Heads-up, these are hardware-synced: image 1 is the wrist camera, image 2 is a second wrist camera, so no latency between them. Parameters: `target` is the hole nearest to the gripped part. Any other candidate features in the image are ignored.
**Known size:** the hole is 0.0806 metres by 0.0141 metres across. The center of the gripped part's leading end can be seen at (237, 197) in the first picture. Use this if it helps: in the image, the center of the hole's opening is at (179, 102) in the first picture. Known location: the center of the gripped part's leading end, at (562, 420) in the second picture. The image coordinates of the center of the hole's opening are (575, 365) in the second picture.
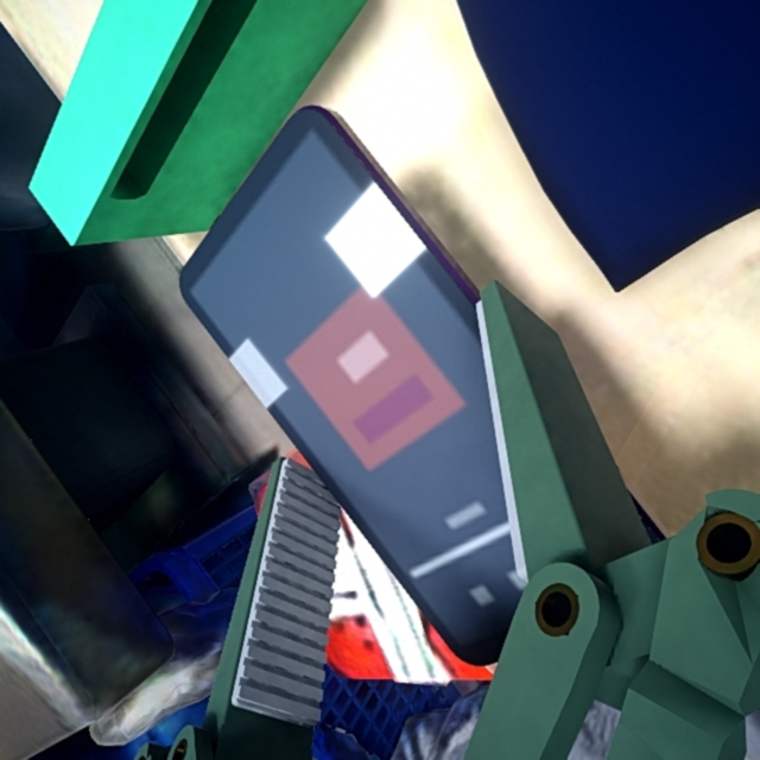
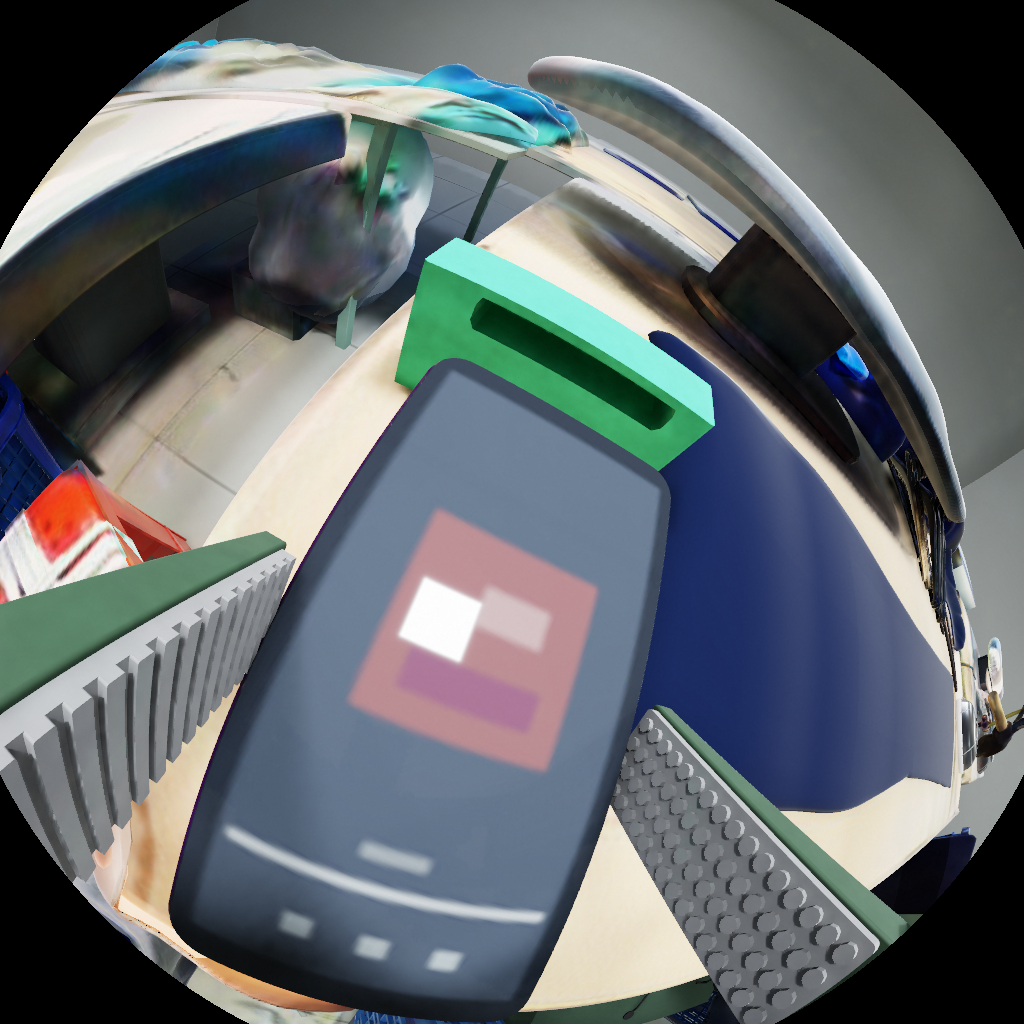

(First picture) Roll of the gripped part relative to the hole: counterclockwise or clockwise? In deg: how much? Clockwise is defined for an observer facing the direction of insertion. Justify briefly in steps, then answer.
Across its leading end, its midline runs from (182, 273) to (305, 102)
Matched to the hole, that would run from (183, 273) to (304, 102)
So it's rolled about 1° clockwise
=> 1° clockwise
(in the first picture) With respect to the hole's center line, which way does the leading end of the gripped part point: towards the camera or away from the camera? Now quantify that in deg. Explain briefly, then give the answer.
If it were straight, the gripped part would be seen about 64° from end-on
It's seen about 65° from end-on
Its back end leans 65 - 64 = 1° away from the camera, so its leading end points towards the camera
=> 1° towards
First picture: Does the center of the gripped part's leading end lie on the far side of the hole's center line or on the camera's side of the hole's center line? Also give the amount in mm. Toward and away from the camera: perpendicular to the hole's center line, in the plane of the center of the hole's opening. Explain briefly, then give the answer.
The first picture: leading end at (237, 197), hole at (179, 102)
The second picture: leading end at (562, 420), hole at (575, 365)
Let g be the gap along the axis, d the offset away from the first picture's camera, and s the offset to the right in the first picture
s ≈ -3.3 mm
In the first picture it looks 26.4 mm out along the axis: 0.82 g + 0.57 d + 0.01 s = 26.4
In the second picture it looks 1.7 mm across the axis (right is positive): -0.73 d + 0.68 s = 1.7
Solving: g = 36.0 mm, d = -5.4 mm
=> 5.4 mm to the camera's side
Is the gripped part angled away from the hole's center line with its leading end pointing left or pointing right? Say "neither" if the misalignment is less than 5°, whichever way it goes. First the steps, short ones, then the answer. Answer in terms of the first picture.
Leading end at (237, 197)
50 mm back along its center line: (345, 338)
If it were straight, that would be at (344, 339)
The difference has a component of 1.9 px right
At about 3.62 px/mm, that's 1.9 / 3.62 = 0.5 mm
Its back end leans asin(0.5 / 50) = 1° that way, so its leading end points left
=> neither
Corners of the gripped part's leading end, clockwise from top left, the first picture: (296, 100), (314, 104), (192, 271), (173, 275)
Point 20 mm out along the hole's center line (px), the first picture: (219, 155)
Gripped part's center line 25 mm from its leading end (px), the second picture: (538, 490)
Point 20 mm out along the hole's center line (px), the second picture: (563, 399)
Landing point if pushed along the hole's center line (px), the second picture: (585, 353)
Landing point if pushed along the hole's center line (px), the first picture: (162, 99)
